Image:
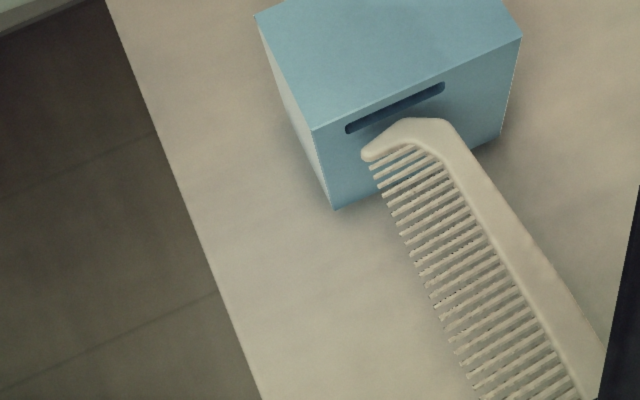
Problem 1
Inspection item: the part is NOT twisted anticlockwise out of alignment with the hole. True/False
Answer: True
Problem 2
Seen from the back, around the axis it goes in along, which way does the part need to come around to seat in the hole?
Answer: Counterclockwise
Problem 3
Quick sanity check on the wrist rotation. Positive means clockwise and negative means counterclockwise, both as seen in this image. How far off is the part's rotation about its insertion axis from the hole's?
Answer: 6°
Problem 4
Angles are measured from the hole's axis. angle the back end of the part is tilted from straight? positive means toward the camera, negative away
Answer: +5°
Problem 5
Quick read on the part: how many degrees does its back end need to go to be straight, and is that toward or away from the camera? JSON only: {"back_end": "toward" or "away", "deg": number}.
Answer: {"back_end": "away", "deg": 5}
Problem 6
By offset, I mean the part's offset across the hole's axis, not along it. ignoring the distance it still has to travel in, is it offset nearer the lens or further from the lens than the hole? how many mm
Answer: further from the lens, 2.7 mm
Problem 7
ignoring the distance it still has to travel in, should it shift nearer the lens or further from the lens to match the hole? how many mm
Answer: nearer the lens, 2.7 mm
